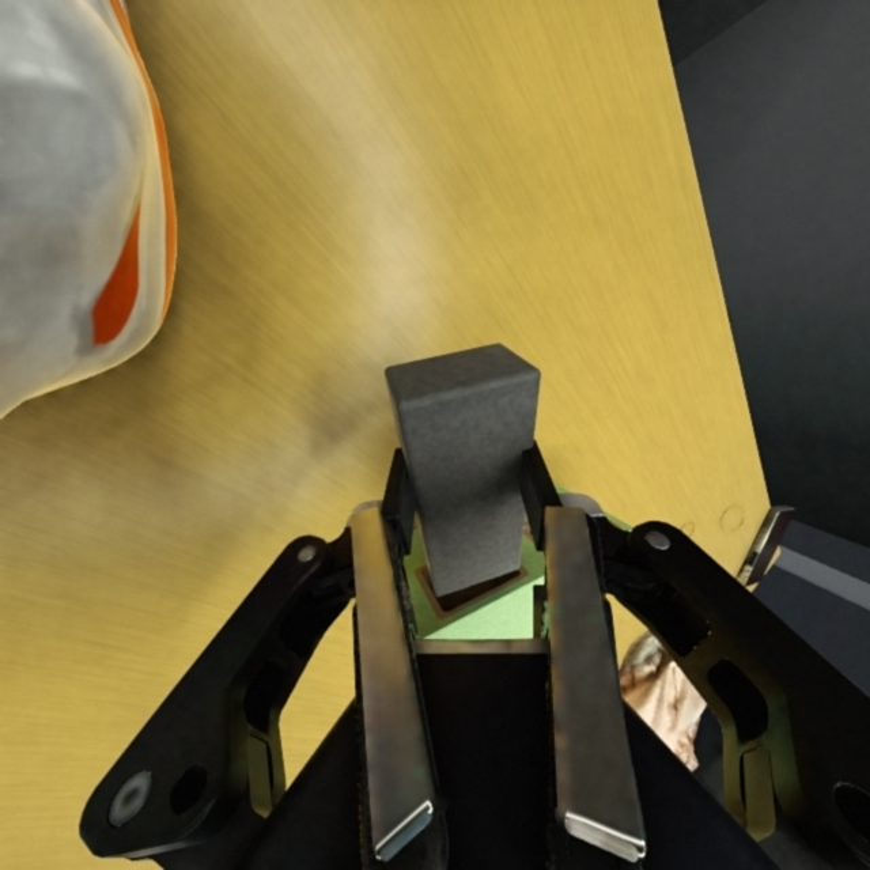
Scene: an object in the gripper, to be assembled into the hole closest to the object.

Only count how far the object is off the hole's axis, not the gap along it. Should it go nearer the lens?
Yes

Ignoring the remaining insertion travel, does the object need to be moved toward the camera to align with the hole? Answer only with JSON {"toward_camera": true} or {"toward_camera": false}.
{"toward_camera": true}

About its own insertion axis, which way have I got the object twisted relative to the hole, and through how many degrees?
Clockwise, through 10.9 degrees.

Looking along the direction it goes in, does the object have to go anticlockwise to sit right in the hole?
Yes

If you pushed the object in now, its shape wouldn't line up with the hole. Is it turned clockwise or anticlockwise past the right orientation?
It's turned clockwise past it.

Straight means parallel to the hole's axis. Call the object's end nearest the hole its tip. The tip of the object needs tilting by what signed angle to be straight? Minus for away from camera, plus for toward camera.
+14.8°
